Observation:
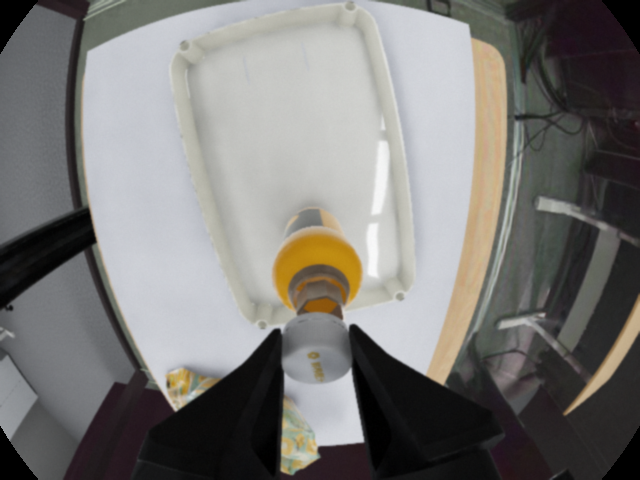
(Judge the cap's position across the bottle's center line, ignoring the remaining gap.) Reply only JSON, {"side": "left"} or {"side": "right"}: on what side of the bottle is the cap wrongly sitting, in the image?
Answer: {"side": "left"}
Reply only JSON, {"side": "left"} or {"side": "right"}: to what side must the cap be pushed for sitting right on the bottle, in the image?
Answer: {"side": "right"}
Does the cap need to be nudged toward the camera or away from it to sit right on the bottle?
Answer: Toward it
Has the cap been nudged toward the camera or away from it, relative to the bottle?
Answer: Away from it
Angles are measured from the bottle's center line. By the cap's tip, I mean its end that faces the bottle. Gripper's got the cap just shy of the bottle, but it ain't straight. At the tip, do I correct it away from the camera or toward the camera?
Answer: Away
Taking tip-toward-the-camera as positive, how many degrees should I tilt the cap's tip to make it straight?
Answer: -7 degrees
